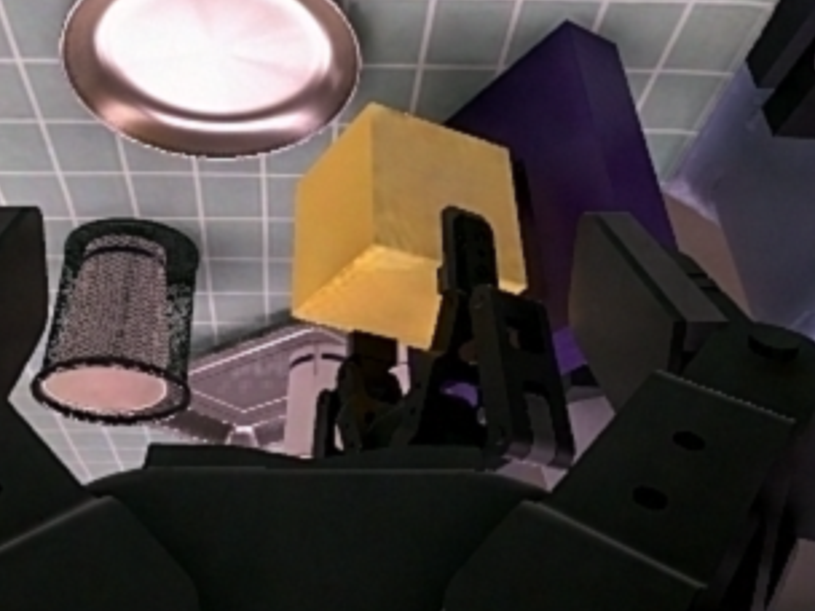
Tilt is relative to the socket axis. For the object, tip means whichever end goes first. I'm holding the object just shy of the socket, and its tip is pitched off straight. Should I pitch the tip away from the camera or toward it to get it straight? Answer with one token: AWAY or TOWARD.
AWAY
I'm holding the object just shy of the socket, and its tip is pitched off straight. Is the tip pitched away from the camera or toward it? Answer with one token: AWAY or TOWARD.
TOWARD
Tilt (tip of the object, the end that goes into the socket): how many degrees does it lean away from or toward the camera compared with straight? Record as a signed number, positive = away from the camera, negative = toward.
-4°
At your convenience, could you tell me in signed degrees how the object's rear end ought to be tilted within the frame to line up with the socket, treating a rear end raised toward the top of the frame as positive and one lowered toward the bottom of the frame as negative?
+2°
